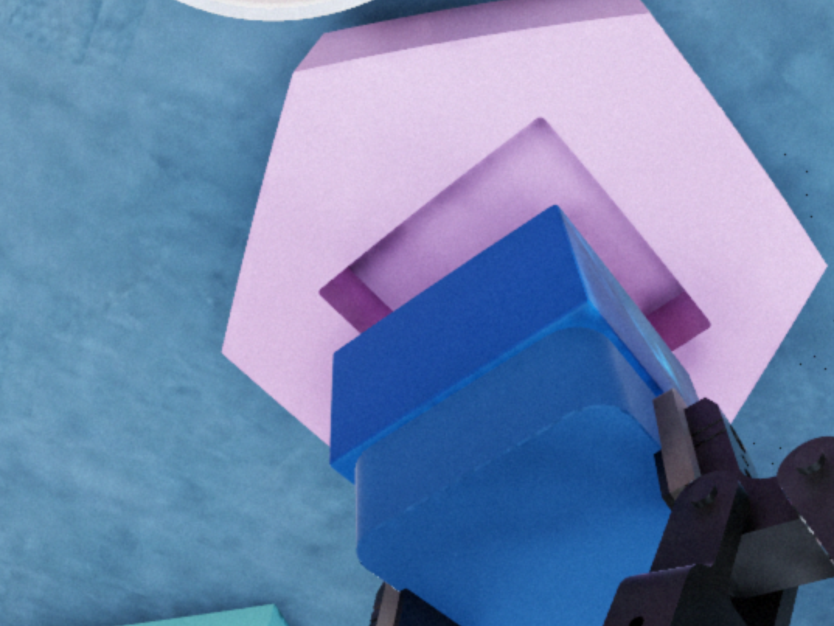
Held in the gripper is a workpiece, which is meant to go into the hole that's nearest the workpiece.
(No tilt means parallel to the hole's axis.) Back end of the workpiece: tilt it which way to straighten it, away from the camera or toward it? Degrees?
Toward the camera, 6.1°

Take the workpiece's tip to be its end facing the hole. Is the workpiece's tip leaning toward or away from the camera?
It's leaning toward the camera.

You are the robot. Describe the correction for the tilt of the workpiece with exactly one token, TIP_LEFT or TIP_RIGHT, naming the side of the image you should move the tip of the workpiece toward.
TIP_RIGHT

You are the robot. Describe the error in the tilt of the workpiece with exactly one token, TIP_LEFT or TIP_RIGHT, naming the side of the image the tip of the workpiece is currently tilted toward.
TIP_LEFT

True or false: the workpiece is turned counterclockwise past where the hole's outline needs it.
False

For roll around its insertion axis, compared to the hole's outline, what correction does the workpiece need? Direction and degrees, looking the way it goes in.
Counterclockwise 3.9°

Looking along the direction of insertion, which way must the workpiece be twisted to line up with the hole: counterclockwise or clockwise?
counterclockwise

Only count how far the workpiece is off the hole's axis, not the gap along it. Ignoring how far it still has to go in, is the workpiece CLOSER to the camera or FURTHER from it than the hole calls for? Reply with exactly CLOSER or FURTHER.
FURTHER
